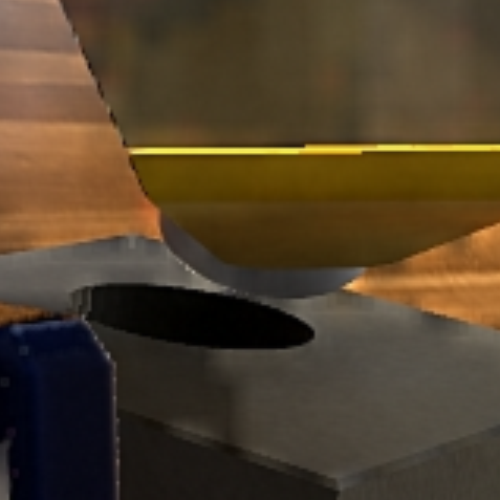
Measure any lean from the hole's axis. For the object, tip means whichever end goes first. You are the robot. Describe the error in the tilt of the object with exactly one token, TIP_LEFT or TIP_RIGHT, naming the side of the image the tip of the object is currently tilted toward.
TIP_LEFT
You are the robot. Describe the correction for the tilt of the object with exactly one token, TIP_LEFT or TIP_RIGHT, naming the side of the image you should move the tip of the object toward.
TIP_RIGHT
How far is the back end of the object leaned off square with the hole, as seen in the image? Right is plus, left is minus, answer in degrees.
2°
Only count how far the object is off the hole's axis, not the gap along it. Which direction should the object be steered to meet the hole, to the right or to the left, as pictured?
It should be steered to the left.
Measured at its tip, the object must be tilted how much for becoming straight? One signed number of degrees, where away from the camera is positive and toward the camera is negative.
-25°
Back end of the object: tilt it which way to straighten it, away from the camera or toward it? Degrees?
Away from the camera, 25°
